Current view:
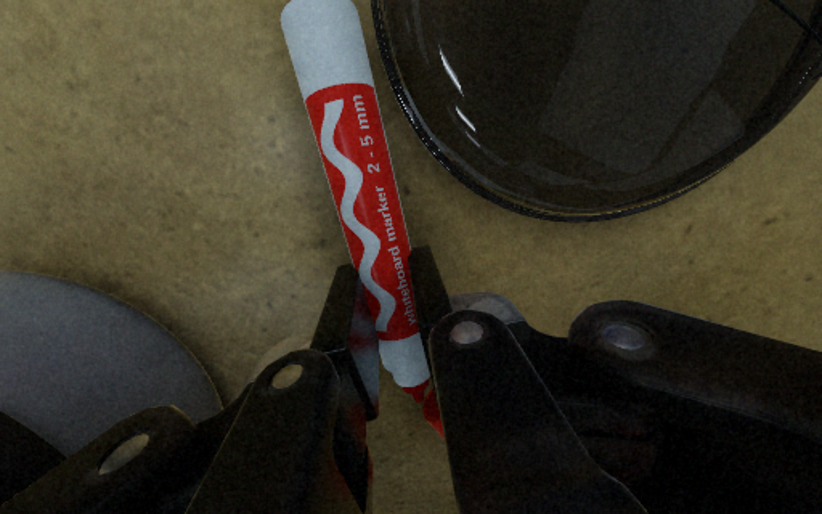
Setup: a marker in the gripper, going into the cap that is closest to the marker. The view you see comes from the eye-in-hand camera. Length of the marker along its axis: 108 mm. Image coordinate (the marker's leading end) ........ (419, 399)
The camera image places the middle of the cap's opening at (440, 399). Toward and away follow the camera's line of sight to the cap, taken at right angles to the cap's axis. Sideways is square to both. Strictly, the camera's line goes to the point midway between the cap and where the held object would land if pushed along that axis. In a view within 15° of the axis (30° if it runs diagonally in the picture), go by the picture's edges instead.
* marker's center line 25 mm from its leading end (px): (401, 331)
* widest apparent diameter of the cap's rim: 39 px
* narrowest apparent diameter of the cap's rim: 24 px
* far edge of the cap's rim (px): (431, 391)
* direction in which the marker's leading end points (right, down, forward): [0.22, 0.95, 0.23]
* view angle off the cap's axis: 53°
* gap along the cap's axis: 10.2 mm
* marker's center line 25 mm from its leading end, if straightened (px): (368, 347)
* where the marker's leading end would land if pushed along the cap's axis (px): (438, 418)
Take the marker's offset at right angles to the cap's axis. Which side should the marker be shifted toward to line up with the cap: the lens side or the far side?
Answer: the far side
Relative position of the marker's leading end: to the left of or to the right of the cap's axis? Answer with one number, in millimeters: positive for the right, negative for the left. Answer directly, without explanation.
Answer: -4.7
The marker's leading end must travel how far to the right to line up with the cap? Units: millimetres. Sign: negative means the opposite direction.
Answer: 4.7
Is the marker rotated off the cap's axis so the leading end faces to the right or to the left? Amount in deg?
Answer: 24° left
